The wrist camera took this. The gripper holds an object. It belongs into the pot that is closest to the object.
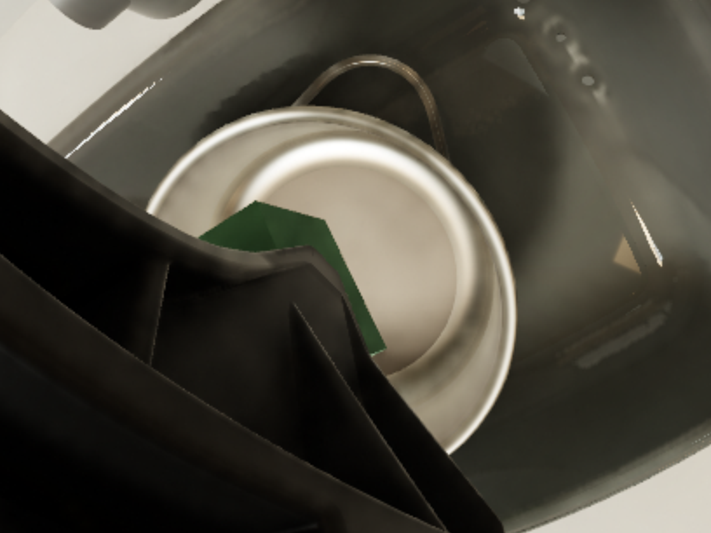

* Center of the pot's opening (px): [303, 318]
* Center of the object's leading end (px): [314, 304]
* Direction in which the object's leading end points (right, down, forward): [0.43, 0.17, 0.89]
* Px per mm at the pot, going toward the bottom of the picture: 3.2
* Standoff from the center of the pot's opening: 9.0 mm
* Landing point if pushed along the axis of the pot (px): [323, 295]
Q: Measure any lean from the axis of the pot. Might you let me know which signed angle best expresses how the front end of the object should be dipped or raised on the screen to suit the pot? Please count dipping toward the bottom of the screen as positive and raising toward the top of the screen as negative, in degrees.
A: -13°
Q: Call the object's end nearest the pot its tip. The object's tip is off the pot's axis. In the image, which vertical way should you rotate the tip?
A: Up
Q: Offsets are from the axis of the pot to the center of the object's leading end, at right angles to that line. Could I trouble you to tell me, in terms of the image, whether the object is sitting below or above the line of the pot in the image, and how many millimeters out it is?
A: Above, 7.5 mm
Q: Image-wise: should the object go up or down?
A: Down
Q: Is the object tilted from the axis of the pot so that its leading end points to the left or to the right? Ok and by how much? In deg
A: 8° right
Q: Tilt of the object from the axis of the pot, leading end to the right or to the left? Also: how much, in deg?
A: 8° right
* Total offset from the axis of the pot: 9.7 mm
